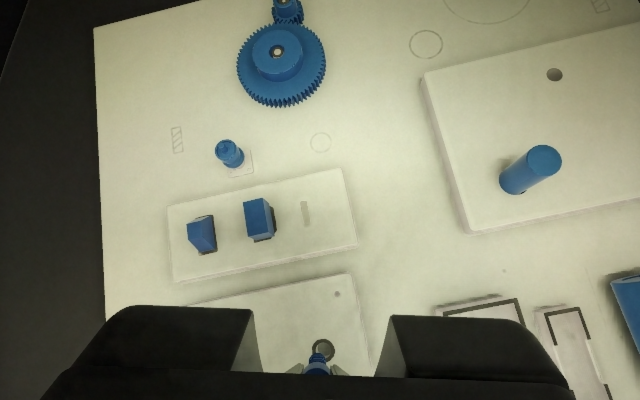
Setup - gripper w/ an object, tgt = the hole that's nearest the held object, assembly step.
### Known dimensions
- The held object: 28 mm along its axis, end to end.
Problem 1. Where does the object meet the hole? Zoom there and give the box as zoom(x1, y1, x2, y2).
zoom(270, 300, 370, 400)
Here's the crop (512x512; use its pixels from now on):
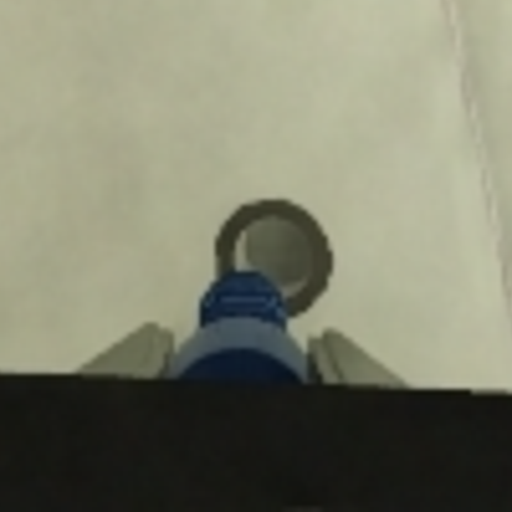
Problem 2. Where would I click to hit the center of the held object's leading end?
(242, 314)
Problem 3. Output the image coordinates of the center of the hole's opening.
(272, 259)
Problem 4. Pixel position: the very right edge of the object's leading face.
(286, 313)
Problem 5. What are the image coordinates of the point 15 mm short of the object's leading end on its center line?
(240, 373)
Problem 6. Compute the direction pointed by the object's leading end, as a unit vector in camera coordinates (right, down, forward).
[0.00, 0.11, 0.99]
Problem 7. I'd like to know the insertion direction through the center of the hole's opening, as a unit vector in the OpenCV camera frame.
[0.11, 0.23, 0.97]
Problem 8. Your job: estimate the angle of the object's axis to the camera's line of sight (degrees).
18 degrees
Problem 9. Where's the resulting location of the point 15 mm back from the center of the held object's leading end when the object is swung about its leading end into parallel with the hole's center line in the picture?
(221, 350)
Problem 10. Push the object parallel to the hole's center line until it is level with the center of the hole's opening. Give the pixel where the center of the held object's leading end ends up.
(273, 258)
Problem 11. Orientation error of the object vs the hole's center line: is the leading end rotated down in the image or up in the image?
Up
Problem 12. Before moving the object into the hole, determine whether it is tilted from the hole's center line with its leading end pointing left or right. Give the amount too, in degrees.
Left, 6 degrees
